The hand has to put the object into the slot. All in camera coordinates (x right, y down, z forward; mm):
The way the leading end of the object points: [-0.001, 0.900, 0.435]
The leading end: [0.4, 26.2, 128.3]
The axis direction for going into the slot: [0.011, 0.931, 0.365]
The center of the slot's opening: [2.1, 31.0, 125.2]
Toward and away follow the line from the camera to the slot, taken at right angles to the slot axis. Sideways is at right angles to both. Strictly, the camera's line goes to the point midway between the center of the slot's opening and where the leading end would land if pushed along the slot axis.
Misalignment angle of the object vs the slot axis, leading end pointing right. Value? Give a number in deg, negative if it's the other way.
-0.7

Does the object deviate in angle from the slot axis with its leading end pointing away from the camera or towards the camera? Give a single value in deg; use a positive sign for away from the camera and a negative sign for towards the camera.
4.4

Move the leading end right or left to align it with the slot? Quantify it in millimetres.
1.7 mm right

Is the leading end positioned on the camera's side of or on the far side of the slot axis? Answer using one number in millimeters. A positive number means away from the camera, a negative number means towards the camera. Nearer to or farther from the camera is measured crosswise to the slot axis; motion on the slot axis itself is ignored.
4.6
